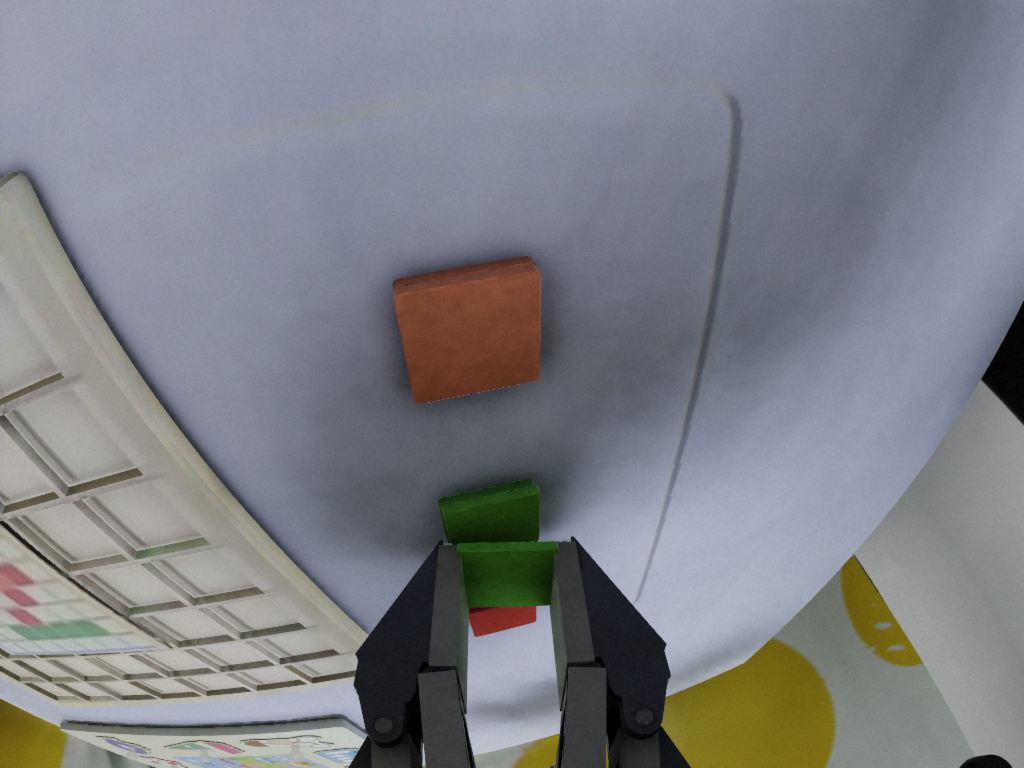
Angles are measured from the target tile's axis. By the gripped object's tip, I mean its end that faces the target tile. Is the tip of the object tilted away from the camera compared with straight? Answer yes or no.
yes
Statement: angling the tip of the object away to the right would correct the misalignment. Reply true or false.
false
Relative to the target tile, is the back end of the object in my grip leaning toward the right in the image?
No
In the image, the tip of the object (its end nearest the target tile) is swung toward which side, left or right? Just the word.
right
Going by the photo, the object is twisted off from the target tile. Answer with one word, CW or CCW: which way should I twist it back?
CCW
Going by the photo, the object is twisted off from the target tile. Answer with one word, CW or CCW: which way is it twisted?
CW
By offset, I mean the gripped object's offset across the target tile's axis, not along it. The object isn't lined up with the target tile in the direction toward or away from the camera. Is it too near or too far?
Too far
